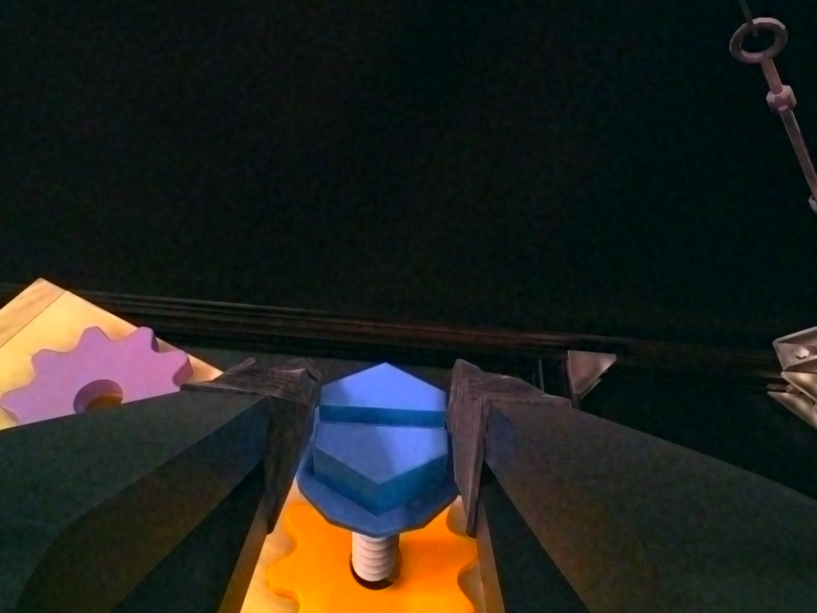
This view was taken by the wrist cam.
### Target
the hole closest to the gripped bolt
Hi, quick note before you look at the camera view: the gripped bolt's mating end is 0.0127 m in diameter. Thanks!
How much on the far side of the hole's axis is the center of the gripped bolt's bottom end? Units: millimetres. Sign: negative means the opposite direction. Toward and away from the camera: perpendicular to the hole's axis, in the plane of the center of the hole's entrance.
-0.4
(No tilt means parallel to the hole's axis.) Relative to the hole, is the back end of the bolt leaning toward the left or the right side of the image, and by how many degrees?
Toward the left side, 3 degrees
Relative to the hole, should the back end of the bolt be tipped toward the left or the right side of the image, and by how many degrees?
Toward the right side, 3 degrees
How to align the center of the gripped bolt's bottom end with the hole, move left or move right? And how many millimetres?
Right, 0.5 mm
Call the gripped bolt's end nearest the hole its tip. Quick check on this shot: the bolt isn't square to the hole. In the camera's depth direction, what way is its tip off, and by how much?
Toward the camera, 9°
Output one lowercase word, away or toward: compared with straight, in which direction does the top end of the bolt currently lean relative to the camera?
away
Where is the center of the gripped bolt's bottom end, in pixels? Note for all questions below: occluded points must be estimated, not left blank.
[375, 558]
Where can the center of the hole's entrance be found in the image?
[376, 561]
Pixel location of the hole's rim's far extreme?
[381, 534]
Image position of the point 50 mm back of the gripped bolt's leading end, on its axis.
[381, 444]
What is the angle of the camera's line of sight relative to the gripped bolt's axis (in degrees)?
24 deg
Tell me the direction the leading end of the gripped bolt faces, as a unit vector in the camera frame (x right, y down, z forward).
[-0.06, 0.73, 0.68]
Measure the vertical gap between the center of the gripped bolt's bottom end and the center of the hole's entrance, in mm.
3.7 mm
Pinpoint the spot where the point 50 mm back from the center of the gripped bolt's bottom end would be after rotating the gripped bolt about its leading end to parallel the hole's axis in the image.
[387, 482]
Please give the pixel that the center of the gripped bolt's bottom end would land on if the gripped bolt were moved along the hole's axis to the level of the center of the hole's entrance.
[374, 562]
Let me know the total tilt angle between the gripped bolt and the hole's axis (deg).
9 deg
